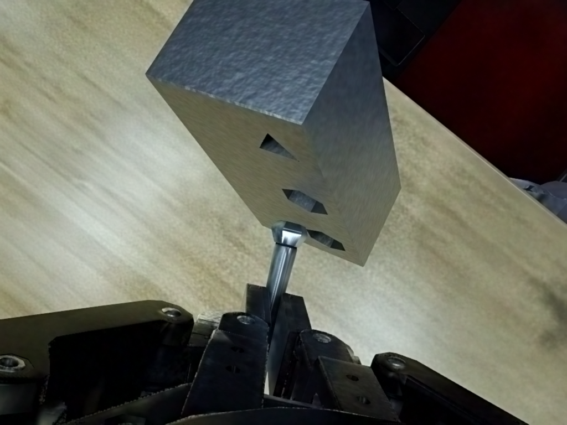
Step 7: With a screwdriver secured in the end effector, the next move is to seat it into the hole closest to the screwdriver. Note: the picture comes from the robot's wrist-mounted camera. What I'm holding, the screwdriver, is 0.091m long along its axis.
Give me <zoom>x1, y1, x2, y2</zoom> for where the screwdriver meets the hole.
<zoom>220, 160, 390, 330</zoom>
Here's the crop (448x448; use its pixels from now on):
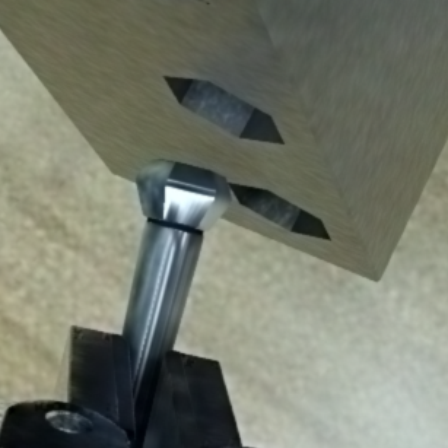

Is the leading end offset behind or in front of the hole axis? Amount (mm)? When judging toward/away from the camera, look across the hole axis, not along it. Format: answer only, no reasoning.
behind, 4.9 mm

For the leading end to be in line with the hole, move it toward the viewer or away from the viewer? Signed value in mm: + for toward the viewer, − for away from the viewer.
+4.9

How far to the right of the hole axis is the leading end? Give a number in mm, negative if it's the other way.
-0.6

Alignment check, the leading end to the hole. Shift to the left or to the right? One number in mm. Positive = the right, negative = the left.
+0.6

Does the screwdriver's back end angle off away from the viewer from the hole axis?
yes

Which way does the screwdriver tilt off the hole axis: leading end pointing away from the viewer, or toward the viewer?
toward

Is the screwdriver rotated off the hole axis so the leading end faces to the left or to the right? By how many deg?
left, 14°

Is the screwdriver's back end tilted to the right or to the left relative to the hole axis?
right

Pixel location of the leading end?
(189, 165)

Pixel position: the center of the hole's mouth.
(224, 110)

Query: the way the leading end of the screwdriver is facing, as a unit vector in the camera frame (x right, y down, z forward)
[0.23, -0.97, 0.08]

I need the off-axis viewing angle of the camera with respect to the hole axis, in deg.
73°

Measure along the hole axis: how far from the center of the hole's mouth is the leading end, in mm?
6.9 mm

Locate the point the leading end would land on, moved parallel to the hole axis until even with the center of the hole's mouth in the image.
(214, 118)

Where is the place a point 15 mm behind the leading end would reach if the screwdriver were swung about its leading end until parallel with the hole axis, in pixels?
(133, 271)

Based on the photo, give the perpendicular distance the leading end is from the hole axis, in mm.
4.9 mm
